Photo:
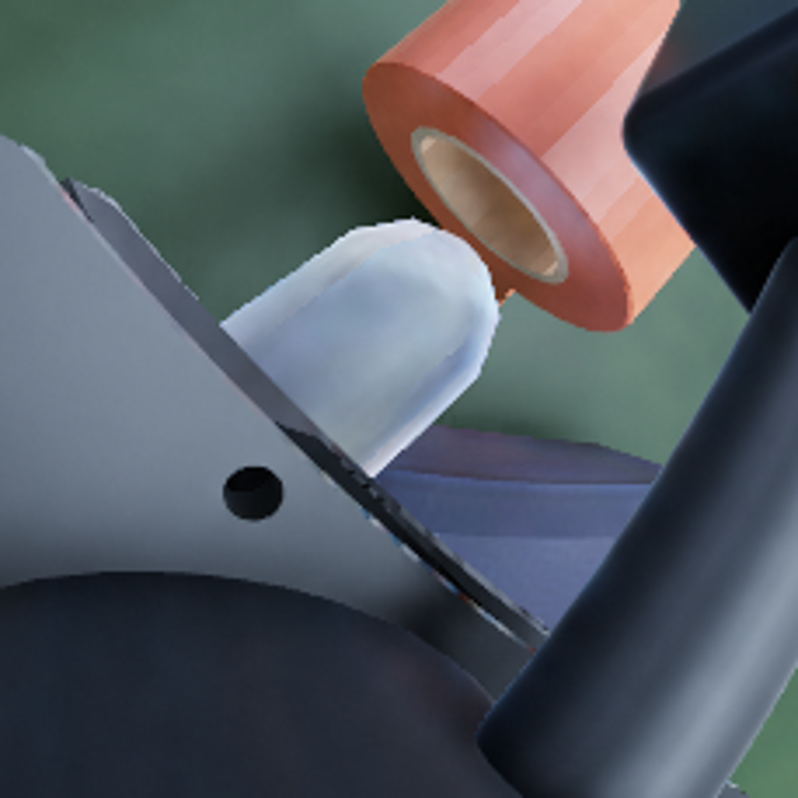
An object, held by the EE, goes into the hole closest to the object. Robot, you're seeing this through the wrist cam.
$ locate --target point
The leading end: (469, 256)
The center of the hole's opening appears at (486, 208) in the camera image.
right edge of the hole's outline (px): (552, 273)
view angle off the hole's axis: 73°
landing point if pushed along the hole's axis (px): (505, 221)
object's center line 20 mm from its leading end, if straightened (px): (390, 332)
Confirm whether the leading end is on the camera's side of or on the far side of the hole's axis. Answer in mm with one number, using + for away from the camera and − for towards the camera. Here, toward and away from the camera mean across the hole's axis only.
-2.5
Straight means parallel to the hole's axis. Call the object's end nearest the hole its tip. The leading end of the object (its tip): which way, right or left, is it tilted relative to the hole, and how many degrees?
Right, 4°
